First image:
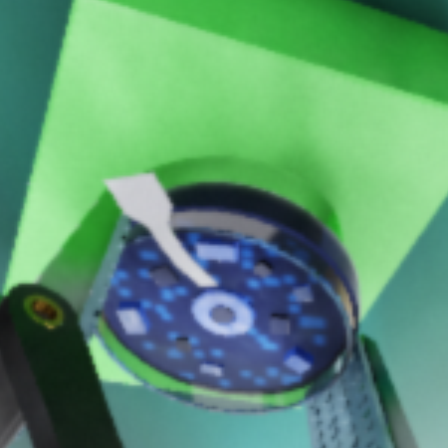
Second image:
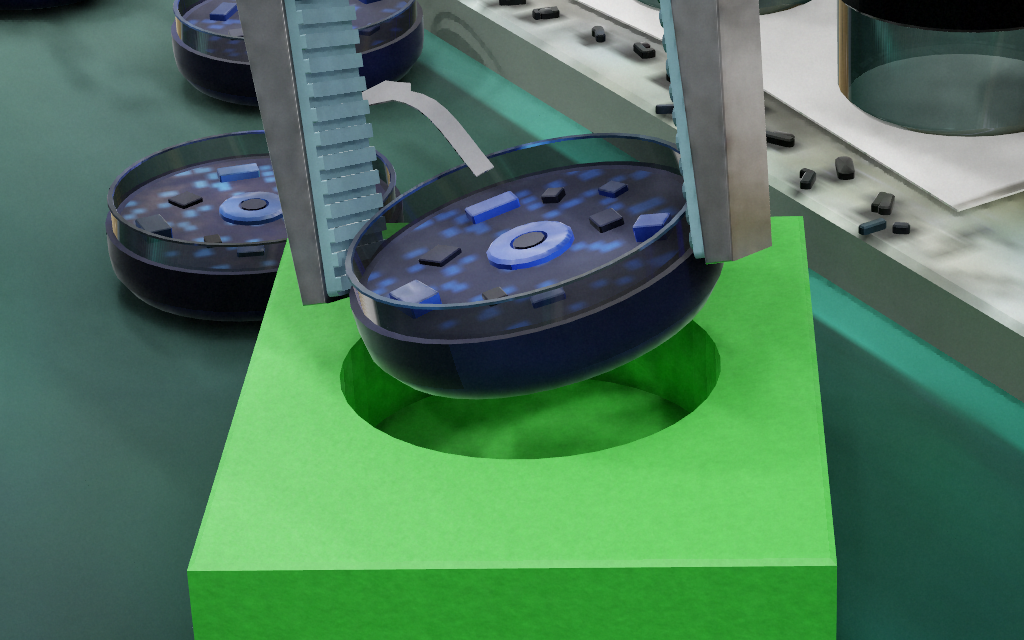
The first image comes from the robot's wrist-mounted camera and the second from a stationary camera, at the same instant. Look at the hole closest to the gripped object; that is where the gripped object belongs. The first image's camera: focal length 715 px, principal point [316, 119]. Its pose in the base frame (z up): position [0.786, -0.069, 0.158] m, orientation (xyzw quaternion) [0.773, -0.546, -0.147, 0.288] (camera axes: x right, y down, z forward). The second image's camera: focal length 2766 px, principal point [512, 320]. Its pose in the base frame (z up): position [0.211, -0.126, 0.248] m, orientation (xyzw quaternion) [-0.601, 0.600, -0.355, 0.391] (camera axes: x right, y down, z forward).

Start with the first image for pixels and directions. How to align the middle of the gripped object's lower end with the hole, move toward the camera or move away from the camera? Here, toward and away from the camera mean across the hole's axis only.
Away
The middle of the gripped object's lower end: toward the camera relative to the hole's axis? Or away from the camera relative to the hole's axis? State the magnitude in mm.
1.9 mm toward
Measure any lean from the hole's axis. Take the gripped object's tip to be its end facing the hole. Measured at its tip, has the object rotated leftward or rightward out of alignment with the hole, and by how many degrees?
Rightward, 12°
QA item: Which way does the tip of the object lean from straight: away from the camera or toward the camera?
The tip leans 3° away from the camera.
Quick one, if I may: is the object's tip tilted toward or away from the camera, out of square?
Away
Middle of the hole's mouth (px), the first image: [218, 251]
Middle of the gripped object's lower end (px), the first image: [236, 269]
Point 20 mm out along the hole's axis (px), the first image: [216, 312]
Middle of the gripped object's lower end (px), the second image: [551, 317]
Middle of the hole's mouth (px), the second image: [530, 366]
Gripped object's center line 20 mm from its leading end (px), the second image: [522, 217]
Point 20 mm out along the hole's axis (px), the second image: [525, 263]
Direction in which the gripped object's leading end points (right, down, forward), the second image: [0.26, 0.87, 0.43]
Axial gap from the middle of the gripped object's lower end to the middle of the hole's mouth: 7.9 mm
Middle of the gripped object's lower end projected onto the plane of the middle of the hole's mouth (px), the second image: [553, 357]
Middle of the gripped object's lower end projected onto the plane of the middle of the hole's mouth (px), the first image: [236, 246]
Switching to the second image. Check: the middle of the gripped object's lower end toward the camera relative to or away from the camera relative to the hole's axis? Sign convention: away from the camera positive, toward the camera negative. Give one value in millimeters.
3.0
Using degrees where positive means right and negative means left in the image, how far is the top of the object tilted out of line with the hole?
-13°
